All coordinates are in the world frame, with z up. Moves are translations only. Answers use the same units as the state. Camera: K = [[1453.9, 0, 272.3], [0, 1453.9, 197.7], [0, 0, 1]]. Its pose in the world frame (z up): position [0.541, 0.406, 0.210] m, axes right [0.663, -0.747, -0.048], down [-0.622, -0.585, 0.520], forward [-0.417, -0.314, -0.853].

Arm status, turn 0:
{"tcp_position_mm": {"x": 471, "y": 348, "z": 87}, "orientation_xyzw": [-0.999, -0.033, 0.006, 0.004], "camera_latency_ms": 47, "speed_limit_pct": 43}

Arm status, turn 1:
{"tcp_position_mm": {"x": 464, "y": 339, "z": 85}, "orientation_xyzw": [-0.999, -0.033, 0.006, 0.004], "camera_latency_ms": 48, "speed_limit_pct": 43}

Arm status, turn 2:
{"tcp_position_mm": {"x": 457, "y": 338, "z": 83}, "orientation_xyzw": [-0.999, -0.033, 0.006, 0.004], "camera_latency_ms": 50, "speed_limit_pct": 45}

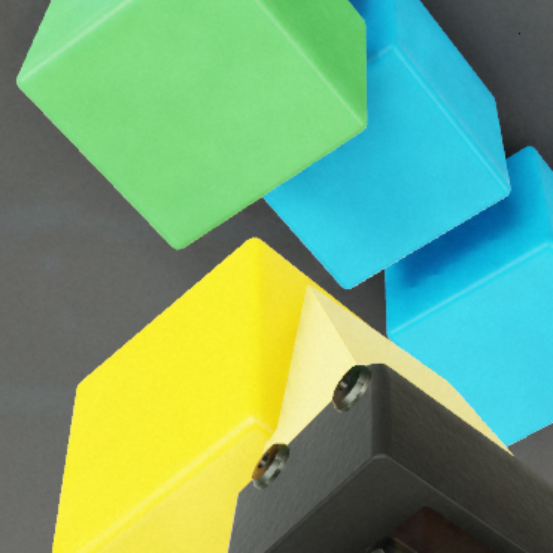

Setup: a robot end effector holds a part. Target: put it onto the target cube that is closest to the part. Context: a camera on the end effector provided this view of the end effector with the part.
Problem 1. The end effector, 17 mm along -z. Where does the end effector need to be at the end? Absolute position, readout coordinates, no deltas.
{"x": 457, "y": 338, "z": 66}
